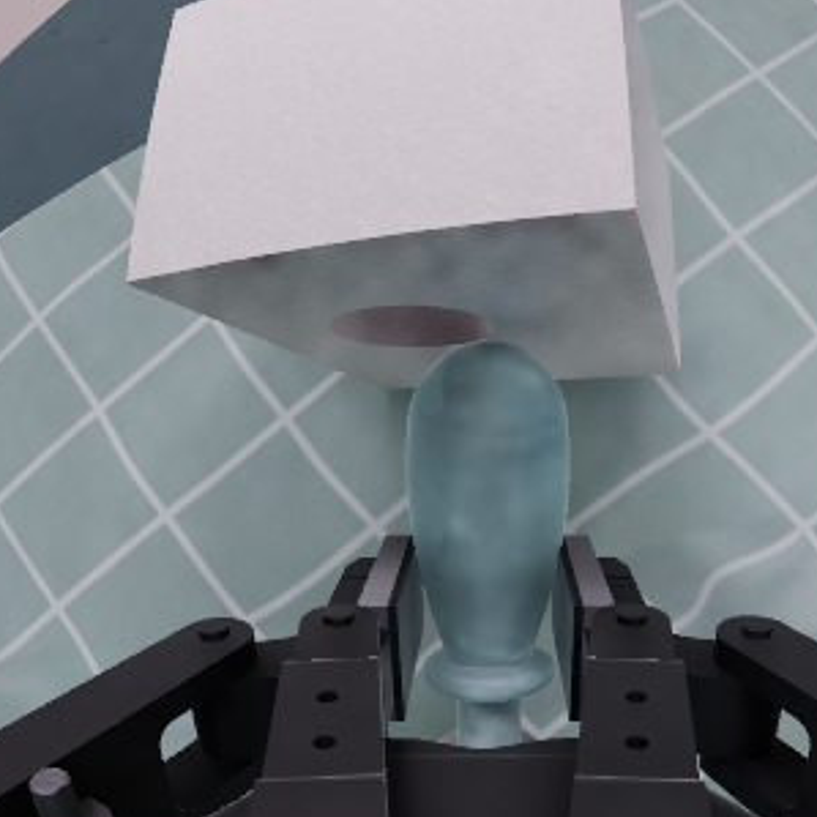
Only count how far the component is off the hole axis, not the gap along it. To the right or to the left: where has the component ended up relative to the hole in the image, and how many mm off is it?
To the right, 14.9 mm
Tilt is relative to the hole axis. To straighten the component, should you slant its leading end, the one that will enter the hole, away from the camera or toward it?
away
